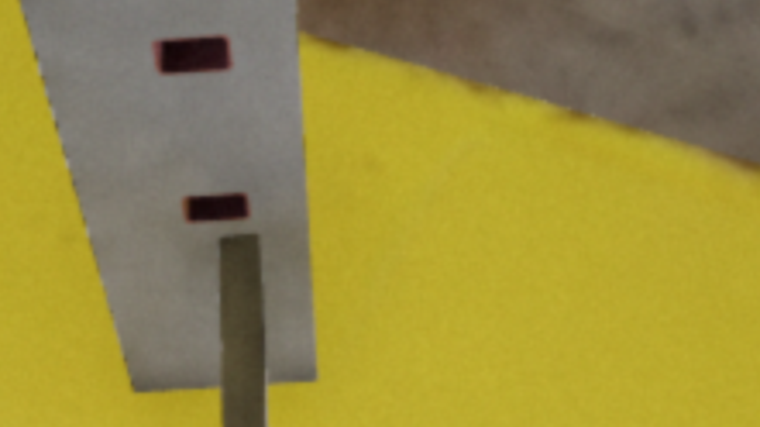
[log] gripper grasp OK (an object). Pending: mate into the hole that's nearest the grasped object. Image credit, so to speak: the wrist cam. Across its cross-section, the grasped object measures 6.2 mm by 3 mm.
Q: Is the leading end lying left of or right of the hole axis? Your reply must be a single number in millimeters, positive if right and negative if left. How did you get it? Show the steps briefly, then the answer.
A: Leading end at (239, 239), hole at (216, 208)
Gap along the axis ≈ 6.0 mm
Pushed straight in, it lands at (238, 207)
Its miss has a component of 22.7 px right
Scale that way ≈ 6.59 px/mm
Offset = 22.7 / 6.59 = 3.4 mm
Final answer: 3.4
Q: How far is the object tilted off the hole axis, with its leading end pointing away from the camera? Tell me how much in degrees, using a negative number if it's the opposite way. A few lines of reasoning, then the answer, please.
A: Leading end at (239, 239)
20 mm back along its center line: (243, 348)
If it were straight, that would be at (244, 354)
The difference has a component of 5.9 px closer to the camera
At about 3.6 px/mm, that's 5.9 / 3.6 = 1.6 mm
Its tail end leans asin(1.6 / 20) = 5° that way, so its leading end points farther from the camera
Final answer: 5
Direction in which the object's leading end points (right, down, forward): [-0.03, -0.83, 0.56]
